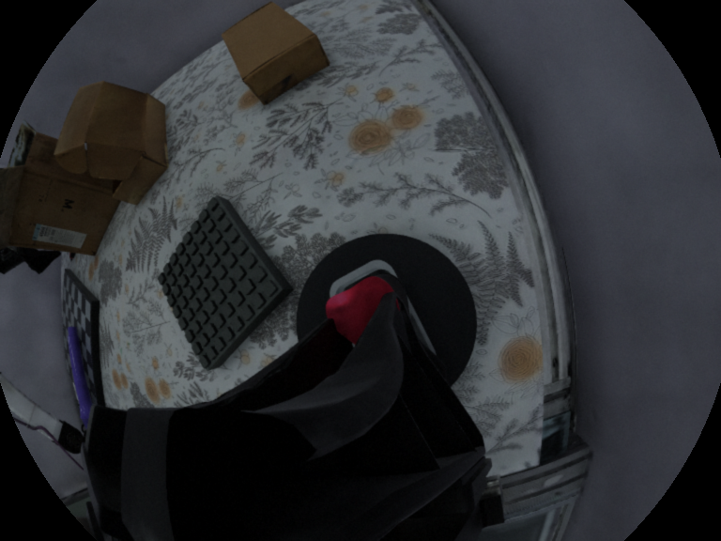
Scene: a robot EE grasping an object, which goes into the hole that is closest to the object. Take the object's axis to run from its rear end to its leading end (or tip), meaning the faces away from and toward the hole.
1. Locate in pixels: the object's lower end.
(391, 343)
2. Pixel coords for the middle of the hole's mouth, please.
(382, 327)
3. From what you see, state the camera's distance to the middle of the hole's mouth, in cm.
17.6 cm
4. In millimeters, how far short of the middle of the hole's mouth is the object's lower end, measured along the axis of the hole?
Unclear when looking along the axis: about 16 to 35 mm. A side view would help.
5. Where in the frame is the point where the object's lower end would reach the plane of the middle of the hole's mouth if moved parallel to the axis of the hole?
(396, 334)
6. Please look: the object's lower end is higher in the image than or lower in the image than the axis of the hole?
lower
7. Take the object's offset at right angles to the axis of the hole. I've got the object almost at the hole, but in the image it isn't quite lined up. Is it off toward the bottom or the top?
bottom
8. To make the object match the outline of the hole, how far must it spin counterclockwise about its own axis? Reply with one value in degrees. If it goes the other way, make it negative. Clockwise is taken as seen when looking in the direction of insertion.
0
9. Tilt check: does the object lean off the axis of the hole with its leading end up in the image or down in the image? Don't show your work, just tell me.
up
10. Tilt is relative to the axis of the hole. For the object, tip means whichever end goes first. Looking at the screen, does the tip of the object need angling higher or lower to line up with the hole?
Lower
